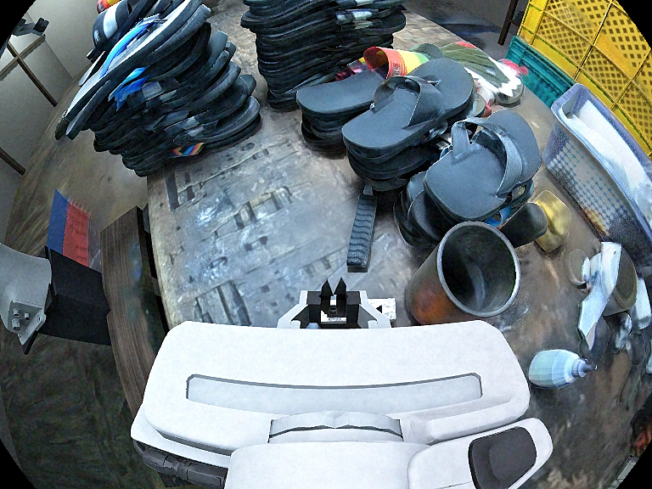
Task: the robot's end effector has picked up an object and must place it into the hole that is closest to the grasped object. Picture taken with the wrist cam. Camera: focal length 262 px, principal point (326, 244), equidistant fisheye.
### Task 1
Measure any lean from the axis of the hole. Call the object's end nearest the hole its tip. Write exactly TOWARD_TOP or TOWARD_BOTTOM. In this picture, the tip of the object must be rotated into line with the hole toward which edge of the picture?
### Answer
TOWARD_TOP
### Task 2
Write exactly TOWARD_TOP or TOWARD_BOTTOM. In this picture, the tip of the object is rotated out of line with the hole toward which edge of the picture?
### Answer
TOWARD_BOTTOM
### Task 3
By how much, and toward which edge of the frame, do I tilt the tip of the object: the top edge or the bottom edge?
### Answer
3.5° toward the top edge
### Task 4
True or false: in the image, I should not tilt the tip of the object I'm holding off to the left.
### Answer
True
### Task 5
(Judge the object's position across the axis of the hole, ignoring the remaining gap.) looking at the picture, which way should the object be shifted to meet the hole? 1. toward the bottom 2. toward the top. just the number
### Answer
2
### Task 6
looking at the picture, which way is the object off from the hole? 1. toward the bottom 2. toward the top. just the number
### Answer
1
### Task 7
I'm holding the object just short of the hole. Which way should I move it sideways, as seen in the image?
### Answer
Right.
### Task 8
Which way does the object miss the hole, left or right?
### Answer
left
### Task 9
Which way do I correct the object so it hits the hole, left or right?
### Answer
right
